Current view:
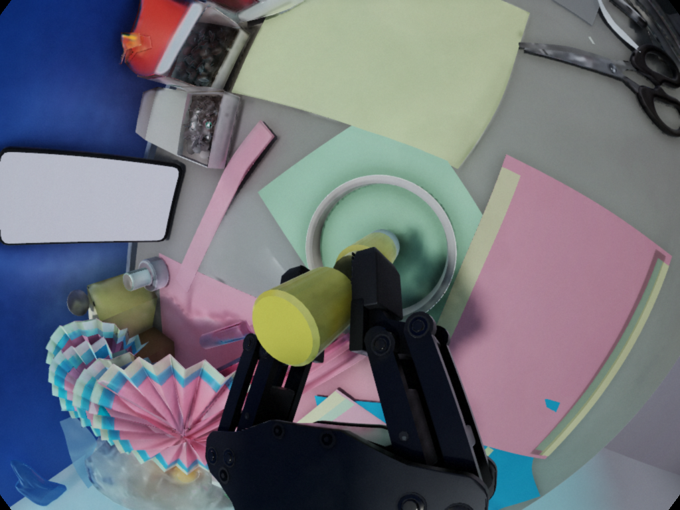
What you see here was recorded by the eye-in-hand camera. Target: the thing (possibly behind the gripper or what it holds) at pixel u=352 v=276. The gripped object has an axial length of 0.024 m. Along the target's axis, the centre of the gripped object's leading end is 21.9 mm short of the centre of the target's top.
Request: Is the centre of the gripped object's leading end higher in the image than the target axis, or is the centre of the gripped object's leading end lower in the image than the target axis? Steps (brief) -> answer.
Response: Leading end at (328, 299), target at (352, 276)
Gap along the axis ≈ 21.9 mm
Pushed straight on, it lands at (348, 279)
Its miss has a component of 3.5 px toward the bottom of the picture
Scale that way ≈ 2.55 px/mm
Offset = 3.5 / 2.55 = 1.4 mm
Answer: Lower
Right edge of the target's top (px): (374, 278)
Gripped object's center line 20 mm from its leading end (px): (289, 325)
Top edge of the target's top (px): (352, 254)
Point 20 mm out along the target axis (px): (335, 293)
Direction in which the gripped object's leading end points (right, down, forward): [0.45, -0.20, 0.87]
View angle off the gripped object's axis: 36°
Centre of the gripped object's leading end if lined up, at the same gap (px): (333, 295)
